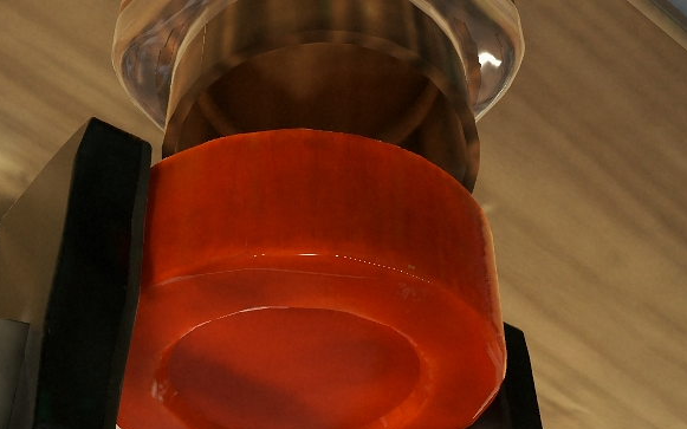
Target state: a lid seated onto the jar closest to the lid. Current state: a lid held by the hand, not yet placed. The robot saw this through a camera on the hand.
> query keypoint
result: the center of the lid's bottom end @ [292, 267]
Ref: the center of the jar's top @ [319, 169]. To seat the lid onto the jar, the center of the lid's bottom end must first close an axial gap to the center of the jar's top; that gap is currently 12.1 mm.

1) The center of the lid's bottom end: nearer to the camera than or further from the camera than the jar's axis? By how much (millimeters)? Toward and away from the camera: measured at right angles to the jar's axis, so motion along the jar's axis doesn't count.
Further, 4 mm

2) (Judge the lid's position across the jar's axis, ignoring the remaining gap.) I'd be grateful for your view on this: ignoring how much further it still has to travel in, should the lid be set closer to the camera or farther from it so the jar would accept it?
closer

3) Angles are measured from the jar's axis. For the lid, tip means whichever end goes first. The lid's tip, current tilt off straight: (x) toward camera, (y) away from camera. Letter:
x

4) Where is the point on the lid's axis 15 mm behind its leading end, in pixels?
[292, 383]

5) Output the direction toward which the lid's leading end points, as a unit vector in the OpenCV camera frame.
[0.02, -0.80, 0.59]
